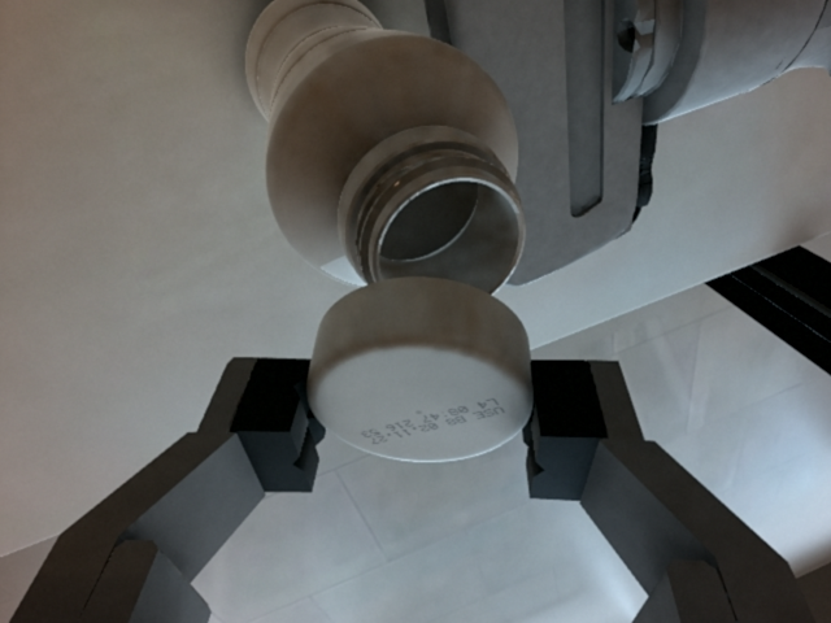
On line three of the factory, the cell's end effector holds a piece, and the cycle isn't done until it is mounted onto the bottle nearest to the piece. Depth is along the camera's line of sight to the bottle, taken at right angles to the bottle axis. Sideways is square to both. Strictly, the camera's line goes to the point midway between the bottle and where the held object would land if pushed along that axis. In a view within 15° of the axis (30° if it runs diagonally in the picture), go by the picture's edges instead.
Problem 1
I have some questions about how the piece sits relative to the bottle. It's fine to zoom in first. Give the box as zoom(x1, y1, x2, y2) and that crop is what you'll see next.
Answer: zoom(140, 70, 620, 550)
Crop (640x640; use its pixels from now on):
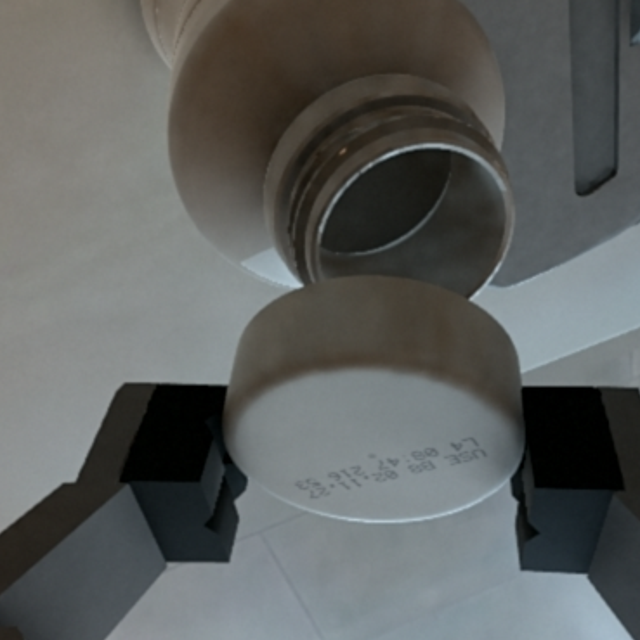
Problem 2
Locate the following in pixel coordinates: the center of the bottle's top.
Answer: [416, 243]
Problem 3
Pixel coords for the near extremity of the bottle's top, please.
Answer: [370, 154]
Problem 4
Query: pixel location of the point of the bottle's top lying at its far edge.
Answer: [454, 315]
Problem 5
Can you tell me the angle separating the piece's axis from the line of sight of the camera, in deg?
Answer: 52 degrees
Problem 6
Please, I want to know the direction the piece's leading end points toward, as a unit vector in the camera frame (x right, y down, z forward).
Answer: [0.06, -0.73, 0.68]
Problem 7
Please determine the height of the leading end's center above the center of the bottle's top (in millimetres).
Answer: 16.1 mm
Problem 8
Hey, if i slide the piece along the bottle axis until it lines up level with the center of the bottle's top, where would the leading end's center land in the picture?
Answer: [345, 310]
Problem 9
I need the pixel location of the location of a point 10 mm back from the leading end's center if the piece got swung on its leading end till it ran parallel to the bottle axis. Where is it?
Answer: [400, 424]
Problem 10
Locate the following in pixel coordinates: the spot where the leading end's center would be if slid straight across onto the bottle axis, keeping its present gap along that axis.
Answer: [458, 301]
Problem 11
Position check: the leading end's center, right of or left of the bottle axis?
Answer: Left
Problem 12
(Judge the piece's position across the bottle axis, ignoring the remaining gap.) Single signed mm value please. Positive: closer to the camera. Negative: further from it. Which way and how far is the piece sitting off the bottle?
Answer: -4.1
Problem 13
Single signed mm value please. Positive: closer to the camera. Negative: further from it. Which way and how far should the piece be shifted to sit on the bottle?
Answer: 4.1
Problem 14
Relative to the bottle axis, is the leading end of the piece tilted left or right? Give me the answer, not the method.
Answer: Right
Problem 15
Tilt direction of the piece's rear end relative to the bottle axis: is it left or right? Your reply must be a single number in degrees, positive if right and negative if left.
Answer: -23
